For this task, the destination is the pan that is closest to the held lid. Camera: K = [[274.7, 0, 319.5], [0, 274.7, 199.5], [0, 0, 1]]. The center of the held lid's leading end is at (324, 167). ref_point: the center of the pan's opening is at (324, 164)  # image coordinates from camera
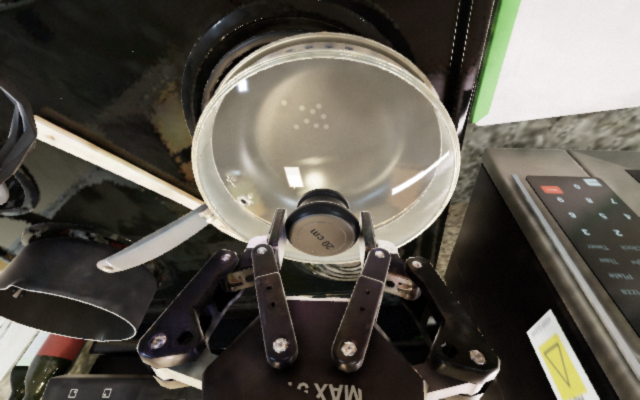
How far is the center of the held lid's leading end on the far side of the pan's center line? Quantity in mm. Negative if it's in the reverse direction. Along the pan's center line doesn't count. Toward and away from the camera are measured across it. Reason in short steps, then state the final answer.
Leading end at (324, 167), pan at (324, 164)
Gap along the axis ≈ 8.6 mm
Pushed straight in, it lands at (324, 161)
Its miss has a component of 3.0 px toward the camera
Scale that way ≈ 0.87 px/mm
Offset = 3.0 / 0.87 = 3.4 mm
=> -3.4
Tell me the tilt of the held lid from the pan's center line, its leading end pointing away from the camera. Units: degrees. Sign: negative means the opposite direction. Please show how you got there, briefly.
If it were straight, the held lid would be seen about 39° from end-on
It's seen about 36° from end-on
Its rear end leans 39 - 36 = 3° toward the camera, so its leading end points away from the camera
=> 3
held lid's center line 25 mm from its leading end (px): (323, 185)
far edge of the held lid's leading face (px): (322, 238)
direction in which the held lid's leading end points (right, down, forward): [0.04, -0.68, 0.73]
